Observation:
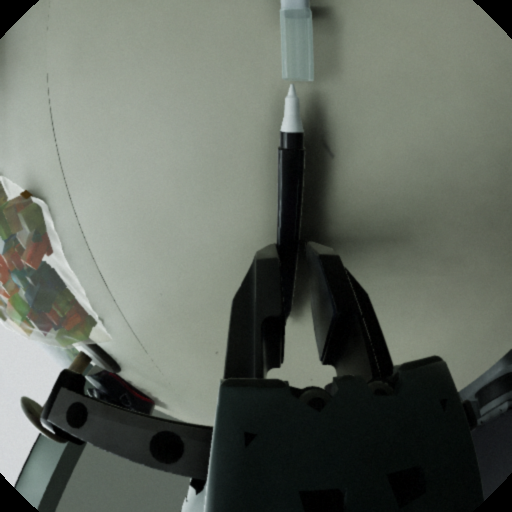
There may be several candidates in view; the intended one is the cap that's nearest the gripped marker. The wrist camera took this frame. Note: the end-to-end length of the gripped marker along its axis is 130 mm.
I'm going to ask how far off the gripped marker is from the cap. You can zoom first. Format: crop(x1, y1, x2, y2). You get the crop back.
crop(230, 50, 330, 150)
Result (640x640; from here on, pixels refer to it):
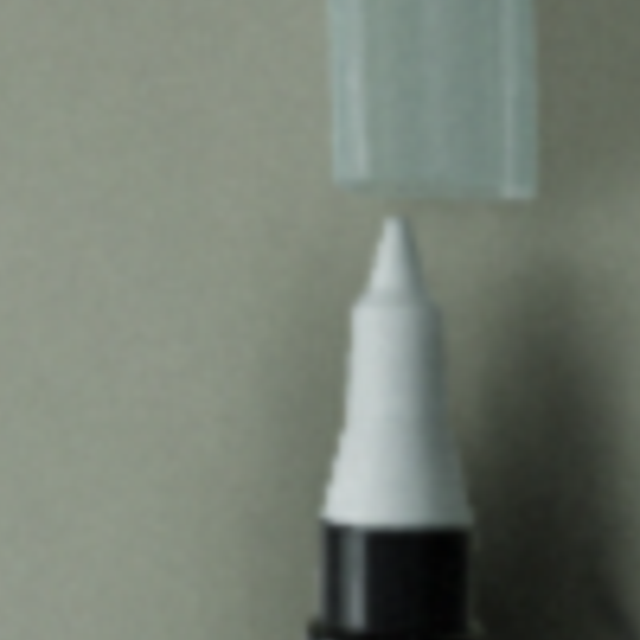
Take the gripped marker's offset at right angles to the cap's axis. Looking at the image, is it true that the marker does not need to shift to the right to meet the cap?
No
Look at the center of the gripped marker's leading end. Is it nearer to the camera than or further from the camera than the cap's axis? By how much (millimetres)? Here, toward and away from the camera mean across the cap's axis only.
Unclear from this view: probably between 12.0 mm nearer and 2.0 mm further. I'd look again from closer, or from another side.
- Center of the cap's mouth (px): [437, 189]
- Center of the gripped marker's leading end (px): [398, 214]
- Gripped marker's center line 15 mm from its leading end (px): [398, 478]
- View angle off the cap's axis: 84 degrees
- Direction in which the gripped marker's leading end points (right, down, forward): [-0.03, -0.79, -0.61]
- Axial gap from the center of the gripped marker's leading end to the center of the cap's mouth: 1.7 mm
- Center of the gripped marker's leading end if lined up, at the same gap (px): [437, 218]
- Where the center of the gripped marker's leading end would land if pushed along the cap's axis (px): [397, 185]
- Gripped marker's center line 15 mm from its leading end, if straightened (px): [399, 478]
